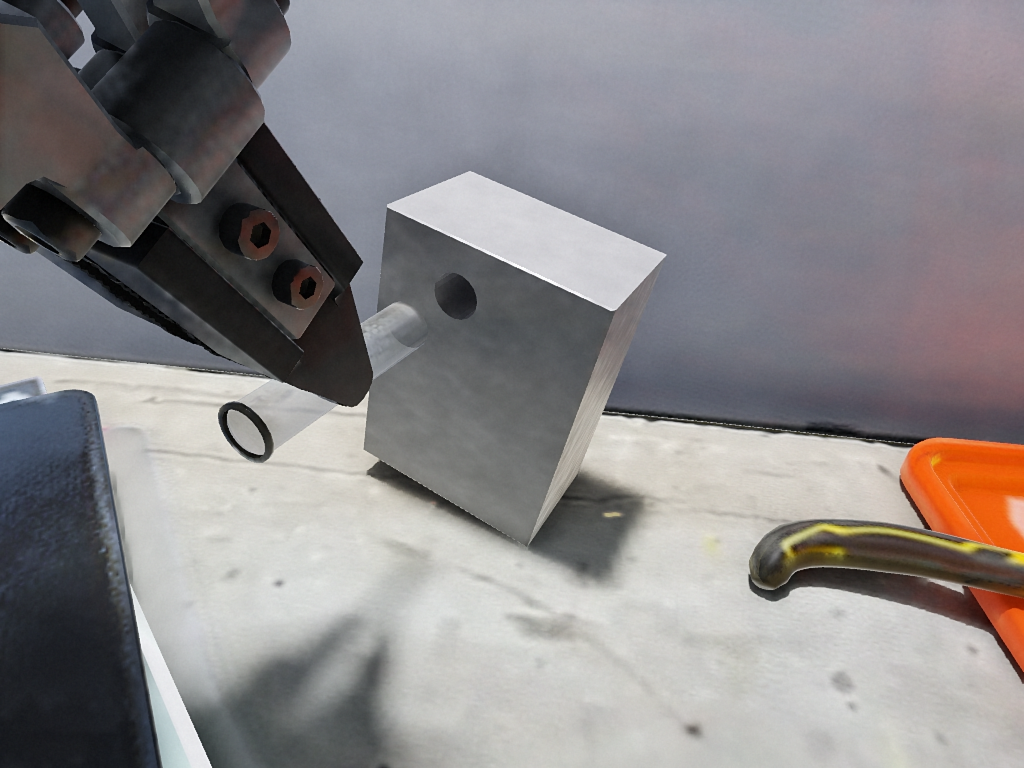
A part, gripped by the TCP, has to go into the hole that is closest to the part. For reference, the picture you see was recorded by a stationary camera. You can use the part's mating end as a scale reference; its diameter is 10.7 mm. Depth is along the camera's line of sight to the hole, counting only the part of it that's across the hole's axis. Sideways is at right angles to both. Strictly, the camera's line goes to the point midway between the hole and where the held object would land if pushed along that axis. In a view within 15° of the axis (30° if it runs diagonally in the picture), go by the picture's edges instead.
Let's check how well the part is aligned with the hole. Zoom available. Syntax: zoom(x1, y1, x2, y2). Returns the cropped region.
zoom(270, 180, 570, 480)
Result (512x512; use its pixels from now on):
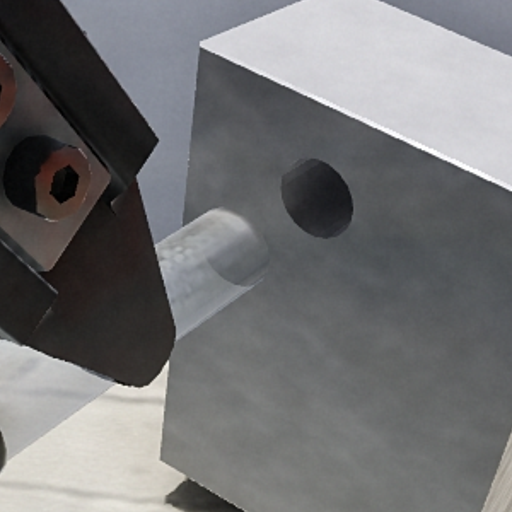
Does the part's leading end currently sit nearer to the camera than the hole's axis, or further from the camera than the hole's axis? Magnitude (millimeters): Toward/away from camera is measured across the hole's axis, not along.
2.9 mm further
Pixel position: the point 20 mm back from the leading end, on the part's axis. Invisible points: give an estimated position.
(126, 319)
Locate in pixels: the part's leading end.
(233, 247)
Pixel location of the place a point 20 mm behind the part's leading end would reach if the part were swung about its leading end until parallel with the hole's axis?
(126, 318)
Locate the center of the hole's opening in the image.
(316, 198)
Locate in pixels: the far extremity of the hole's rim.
(289, 216)
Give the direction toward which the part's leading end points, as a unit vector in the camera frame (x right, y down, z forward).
[0.47, -0.47, 0.75]
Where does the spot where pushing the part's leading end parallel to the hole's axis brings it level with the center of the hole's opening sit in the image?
(300, 203)
